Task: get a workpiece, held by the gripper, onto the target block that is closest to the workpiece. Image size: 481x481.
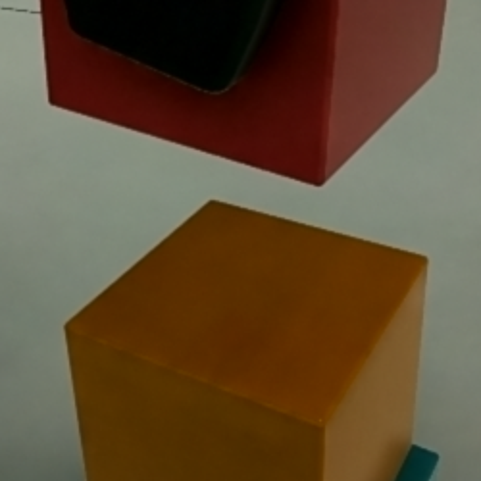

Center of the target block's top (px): [255, 287]
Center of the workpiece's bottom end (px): [253, 89]
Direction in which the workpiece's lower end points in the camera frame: [-0.03, 0.89, 0.46]
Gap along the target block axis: 28.5 mm
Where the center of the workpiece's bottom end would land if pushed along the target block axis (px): [256, 259]
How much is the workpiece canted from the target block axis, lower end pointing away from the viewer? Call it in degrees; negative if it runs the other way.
1
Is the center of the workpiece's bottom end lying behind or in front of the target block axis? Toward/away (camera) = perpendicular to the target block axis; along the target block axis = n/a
Behind
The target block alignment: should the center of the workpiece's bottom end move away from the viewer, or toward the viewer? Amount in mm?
7.3 mm toward
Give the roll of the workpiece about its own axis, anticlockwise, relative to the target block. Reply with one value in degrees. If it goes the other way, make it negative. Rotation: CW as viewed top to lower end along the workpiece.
-1
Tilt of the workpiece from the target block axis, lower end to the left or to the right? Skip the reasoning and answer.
Left
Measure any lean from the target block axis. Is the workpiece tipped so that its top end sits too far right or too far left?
right
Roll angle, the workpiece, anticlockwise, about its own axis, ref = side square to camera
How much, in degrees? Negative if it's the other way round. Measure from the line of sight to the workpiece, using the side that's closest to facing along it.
-29
